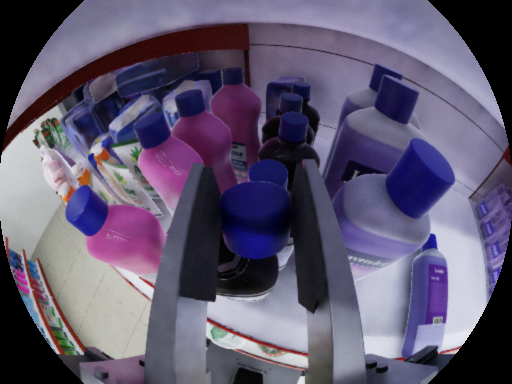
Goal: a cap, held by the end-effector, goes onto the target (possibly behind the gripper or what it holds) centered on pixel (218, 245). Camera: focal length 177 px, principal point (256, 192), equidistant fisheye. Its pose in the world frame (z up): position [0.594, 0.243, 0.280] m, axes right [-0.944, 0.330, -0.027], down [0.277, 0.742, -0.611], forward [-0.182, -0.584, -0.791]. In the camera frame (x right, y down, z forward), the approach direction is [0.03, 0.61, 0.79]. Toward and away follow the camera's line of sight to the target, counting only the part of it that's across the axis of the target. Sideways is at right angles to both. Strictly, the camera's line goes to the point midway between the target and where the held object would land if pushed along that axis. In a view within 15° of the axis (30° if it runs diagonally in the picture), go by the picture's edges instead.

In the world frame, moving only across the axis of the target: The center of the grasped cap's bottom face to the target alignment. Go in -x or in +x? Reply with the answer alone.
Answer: +x
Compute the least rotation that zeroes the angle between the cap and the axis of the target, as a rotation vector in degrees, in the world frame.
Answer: [-22, 7, 0]
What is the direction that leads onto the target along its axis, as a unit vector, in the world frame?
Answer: [0.00, 0.00, -1.00]
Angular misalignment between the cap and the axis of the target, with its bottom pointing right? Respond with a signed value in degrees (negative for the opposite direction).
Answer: -7
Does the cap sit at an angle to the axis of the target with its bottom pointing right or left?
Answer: left
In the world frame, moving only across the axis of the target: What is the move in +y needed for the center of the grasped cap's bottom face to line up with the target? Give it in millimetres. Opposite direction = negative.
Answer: -7.5
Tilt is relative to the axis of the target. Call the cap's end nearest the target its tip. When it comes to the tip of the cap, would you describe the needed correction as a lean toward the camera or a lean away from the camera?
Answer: Away
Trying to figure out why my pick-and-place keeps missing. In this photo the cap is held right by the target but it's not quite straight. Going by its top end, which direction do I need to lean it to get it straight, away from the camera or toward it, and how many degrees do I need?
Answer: Toward the camera, 22°
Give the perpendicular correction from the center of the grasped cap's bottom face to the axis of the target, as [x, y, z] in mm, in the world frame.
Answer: [19.3, -7.5, 0.0]
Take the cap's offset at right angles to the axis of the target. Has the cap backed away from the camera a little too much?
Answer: No
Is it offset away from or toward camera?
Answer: Toward
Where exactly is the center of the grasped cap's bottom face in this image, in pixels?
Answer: (256, 233)
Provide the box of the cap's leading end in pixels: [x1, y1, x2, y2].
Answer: [223, 214, 289, 259]
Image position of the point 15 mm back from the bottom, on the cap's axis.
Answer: (255, 204)
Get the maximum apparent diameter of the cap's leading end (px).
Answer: 66 px
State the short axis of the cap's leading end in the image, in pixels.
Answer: 45 px
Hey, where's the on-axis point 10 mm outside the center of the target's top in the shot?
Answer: (213, 237)
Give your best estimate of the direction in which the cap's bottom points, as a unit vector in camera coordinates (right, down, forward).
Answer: [0.04, 0.87, 0.49]
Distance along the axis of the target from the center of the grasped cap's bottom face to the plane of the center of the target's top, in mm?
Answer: 16.9 mm
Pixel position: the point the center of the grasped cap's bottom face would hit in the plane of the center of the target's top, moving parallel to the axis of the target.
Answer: (257, 246)
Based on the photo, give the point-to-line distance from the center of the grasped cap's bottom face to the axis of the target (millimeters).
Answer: 20.7 mm
